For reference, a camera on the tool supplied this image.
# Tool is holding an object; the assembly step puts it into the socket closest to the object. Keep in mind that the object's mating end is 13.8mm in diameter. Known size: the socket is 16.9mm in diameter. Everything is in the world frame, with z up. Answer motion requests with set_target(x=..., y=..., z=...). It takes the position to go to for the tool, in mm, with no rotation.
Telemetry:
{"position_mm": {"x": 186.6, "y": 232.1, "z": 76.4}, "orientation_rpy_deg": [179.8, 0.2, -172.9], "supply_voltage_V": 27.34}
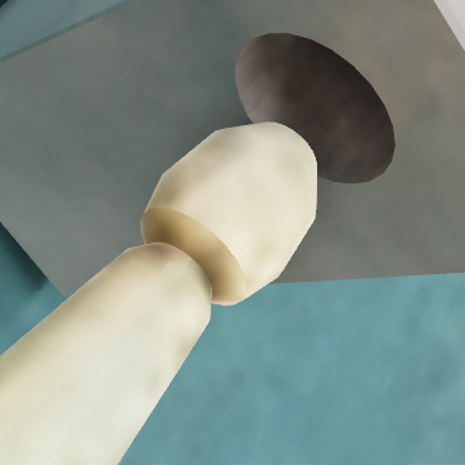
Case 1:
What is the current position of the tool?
{"x": 186.6, "y": 232.1, "z": 76.4}

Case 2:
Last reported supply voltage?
27.34 V
